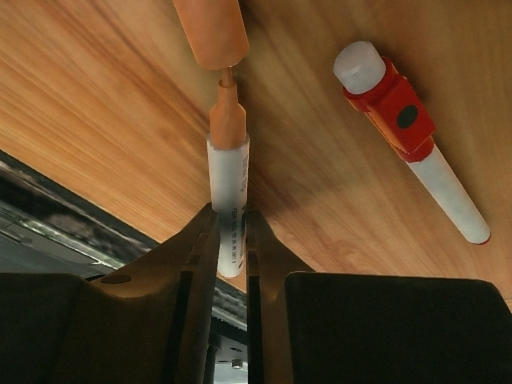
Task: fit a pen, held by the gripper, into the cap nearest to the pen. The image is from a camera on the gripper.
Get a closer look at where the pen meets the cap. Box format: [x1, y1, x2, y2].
[140, 0, 290, 150]
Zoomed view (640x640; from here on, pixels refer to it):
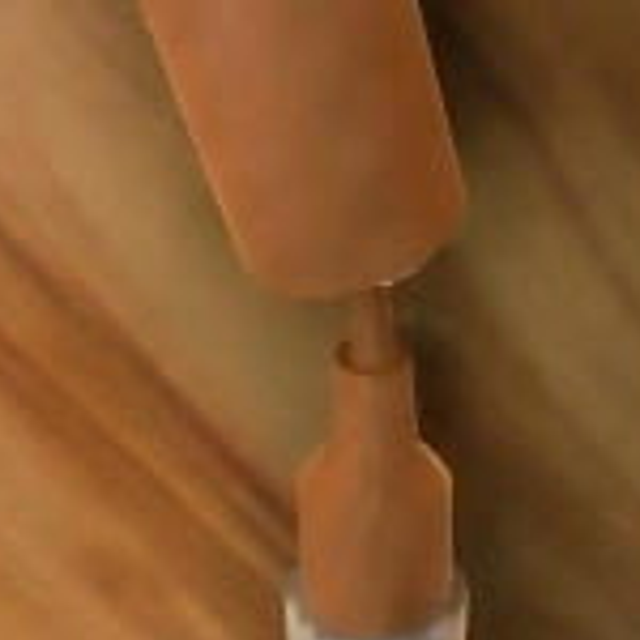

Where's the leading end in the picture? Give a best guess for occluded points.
x=371, y=281

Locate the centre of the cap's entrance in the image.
x=353, y=230

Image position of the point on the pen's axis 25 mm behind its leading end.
x=376, y=595

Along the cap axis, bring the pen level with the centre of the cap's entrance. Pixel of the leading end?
x=348, y=209

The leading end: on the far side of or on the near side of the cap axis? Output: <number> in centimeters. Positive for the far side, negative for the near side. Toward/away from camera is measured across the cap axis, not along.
0.21

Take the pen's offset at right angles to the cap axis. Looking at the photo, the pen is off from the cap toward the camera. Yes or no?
No
